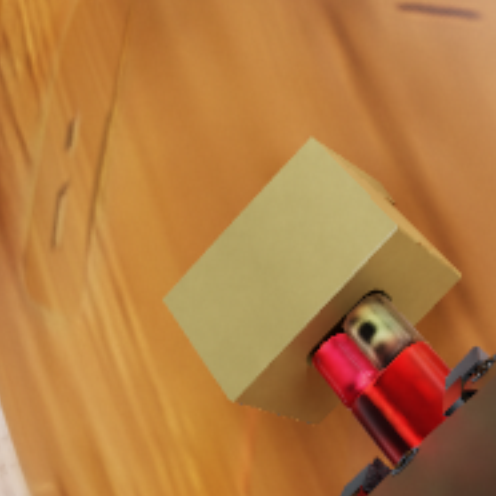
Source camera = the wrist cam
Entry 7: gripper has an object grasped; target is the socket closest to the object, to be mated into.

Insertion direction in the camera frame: [-0.61, -0.57, 0.55]
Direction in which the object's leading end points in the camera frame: [-0.56, -0.51, 0.65]
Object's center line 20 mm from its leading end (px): (400, 391)
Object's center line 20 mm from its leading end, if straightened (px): (405, 395)
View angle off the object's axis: 53°
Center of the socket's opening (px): (349, 330)
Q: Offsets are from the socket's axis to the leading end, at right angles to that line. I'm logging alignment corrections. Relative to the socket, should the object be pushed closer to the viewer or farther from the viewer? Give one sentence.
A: It should be pushed farther from the viewer.
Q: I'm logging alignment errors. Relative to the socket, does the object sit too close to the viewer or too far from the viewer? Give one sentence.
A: It sits too close to the viewer.
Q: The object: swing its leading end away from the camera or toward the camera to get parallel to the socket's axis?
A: Toward
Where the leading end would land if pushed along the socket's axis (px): (346, 327)
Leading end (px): (348, 329)
